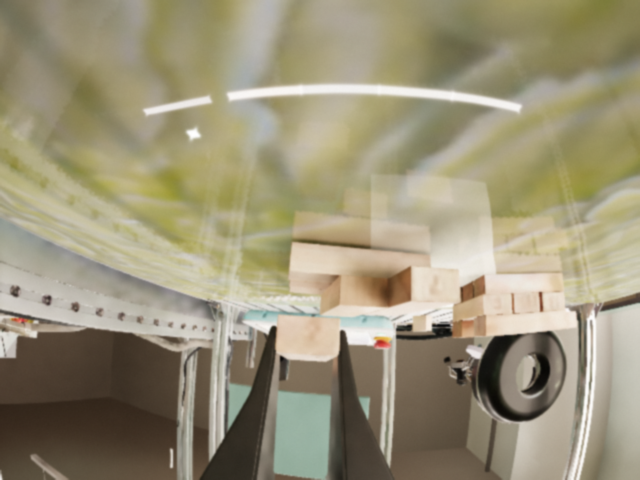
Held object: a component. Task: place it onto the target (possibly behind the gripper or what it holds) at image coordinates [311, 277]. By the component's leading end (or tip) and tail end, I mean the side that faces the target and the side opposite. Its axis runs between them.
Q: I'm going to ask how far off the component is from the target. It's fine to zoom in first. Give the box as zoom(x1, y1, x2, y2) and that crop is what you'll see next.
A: zoom(250, 240, 380, 370)
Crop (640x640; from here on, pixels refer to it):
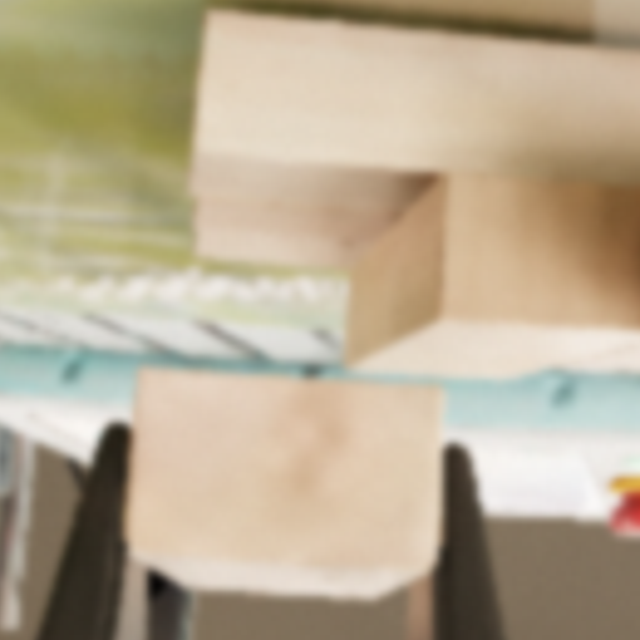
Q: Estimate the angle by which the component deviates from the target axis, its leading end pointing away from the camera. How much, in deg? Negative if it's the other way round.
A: 7
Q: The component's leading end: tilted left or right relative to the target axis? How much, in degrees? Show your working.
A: Leading end at (287, 440)
10 mm back along its center line: (281, 536)
If it were straight, that would be at (280, 536)
The difference has a component of 0.9 px right
At about 9.9 px/mm, that's 0.9 / 9.9 = 0.1 mm
Its tail end leans asin(0.1 / 10) = 1° that way, so its leading end points left
Final answer: 1° left
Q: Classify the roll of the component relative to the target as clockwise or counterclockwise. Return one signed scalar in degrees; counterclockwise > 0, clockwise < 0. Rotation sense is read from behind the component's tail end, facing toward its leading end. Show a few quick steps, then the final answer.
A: Across its leading end, its midline runs from (170, 432) to (405, 446)
Matched to the target, that would run from (169, 430) to (403, 447)
So it's rolled about 5° counterclockwise
Final answer: 5
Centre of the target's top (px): (304, 185)
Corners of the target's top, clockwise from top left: (189, 150), (444, 173), (402, 215), (183, 195)
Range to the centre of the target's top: 15.5 cm
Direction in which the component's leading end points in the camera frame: [0.05, -0.90, 0.42]
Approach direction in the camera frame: [0.06, -0.95, 0.32]
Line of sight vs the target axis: 79°
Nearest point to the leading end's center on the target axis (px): (287, 440)
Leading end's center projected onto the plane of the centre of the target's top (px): (305, 185)
